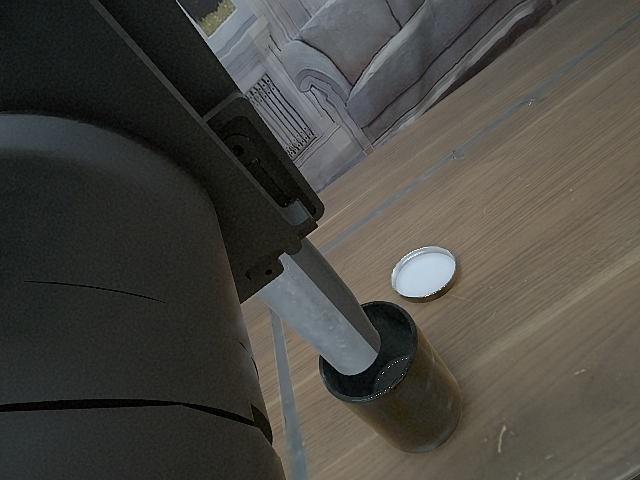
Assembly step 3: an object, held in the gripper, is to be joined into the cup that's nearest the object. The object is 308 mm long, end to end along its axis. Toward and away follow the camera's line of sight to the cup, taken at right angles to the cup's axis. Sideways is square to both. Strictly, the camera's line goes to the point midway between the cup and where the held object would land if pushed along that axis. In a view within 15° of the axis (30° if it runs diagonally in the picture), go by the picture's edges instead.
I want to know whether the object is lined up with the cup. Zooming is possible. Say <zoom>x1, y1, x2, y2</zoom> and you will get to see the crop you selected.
<zoom>250, 200, 470, 420</zoom>
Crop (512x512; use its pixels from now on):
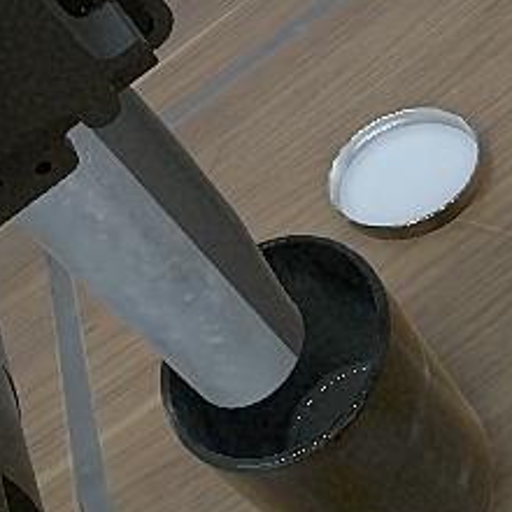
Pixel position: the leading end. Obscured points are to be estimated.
(246, 346)
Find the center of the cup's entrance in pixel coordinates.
(264, 337)
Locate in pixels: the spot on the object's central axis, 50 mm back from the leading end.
(170, 265)
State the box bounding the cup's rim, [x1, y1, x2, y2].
[165, 240, 378, 459]
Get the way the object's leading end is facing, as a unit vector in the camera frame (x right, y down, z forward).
[0.55, 0.69, 0.47]
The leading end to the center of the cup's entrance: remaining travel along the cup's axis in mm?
3 mm
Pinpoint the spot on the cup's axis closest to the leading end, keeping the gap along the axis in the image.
(260, 333)
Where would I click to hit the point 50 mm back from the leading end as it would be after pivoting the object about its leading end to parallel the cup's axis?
(170, 265)
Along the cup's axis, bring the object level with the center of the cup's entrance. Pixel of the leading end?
(250, 350)
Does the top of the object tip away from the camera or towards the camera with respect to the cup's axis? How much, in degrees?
0.0°
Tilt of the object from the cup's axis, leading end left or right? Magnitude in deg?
right, 0.1°
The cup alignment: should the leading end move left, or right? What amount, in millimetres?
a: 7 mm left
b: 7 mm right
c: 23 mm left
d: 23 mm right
b
